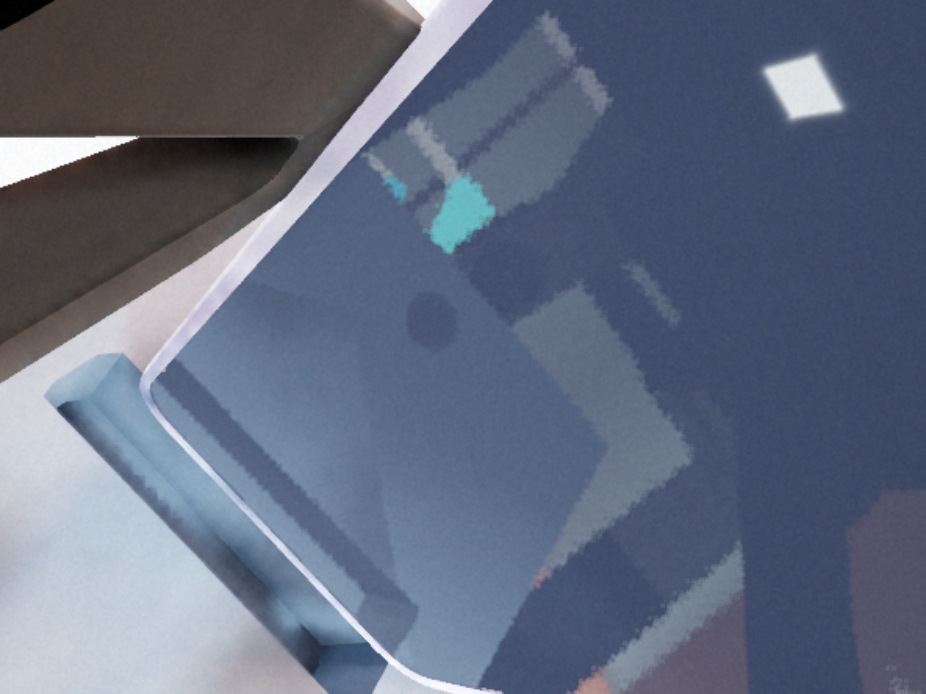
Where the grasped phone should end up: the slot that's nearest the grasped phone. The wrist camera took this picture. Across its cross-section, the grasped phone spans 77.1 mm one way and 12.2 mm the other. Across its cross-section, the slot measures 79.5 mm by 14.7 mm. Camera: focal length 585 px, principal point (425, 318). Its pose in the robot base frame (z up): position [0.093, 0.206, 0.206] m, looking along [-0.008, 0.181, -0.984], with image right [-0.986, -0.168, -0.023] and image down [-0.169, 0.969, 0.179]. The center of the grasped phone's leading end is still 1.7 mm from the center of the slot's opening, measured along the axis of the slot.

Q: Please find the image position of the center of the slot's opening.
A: (235, 532)
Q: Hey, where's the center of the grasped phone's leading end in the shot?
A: (293, 520)
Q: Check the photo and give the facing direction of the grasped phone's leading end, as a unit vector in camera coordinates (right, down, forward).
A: [-0.57, 0.33, 0.75]
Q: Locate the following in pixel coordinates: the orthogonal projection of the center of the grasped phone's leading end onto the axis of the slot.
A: (238, 530)
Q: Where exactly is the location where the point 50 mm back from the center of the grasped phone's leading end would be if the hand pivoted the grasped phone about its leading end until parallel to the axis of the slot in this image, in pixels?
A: (470, 453)
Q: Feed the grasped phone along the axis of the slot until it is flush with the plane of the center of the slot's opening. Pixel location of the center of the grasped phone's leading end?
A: (289, 521)
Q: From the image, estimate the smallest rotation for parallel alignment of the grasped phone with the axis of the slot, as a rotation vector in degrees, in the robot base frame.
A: [6, -4, 1]
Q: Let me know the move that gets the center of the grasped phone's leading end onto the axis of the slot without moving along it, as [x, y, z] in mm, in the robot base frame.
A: [8.2, -0.5, 7.1]
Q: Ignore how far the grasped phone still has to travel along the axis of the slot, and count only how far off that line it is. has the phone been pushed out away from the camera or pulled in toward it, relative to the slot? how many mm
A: pushed out away from the camera, 11 mm
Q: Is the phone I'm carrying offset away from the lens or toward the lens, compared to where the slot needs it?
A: It's offset away from the lens.
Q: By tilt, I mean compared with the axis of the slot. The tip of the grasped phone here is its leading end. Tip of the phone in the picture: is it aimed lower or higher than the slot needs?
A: higher
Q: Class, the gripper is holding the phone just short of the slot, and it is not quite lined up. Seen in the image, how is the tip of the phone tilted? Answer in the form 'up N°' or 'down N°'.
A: up 4.0°
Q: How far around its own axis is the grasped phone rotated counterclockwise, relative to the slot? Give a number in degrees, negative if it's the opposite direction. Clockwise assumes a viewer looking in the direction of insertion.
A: 0.9
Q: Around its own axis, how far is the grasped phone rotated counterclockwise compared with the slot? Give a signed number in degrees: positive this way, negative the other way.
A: 0.9
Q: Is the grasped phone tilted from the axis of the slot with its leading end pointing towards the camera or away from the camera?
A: Away
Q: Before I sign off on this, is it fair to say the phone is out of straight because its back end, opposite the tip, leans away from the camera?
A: No
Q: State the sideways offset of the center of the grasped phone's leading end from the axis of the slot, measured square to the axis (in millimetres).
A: 11 mm
